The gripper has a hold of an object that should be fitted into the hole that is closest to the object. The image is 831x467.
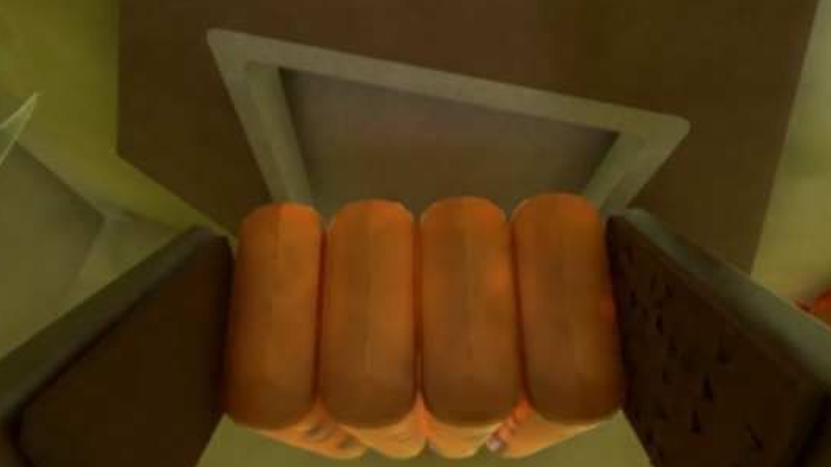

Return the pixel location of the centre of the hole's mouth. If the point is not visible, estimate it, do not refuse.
(426, 219)
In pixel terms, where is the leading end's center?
(422, 278)
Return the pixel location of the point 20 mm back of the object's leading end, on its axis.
(423, 358)
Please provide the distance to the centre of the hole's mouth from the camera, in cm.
11.8 cm
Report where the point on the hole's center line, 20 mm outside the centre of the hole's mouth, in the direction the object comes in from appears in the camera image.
(410, 295)
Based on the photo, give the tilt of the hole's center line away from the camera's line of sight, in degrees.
59
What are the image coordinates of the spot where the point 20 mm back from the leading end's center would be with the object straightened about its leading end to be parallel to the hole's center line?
(405, 356)
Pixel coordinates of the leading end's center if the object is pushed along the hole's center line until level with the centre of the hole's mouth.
(431, 232)
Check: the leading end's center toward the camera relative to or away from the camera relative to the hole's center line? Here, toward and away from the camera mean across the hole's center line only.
away
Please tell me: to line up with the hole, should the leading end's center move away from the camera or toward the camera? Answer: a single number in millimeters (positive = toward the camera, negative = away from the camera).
5.7
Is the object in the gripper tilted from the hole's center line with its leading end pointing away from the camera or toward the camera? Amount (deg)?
1° away
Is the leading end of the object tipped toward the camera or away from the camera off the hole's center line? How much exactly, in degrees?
1° away
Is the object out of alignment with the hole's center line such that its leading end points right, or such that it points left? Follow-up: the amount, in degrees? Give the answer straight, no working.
12° left
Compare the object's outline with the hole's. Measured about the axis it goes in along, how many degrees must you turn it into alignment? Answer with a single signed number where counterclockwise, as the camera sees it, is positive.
-5 degrees
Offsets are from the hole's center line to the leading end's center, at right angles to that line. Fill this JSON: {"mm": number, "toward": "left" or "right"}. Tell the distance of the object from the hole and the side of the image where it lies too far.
{"mm": 1.9, "toward": "right"}
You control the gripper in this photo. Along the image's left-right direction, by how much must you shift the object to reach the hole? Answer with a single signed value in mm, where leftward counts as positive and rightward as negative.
+1.9 mm
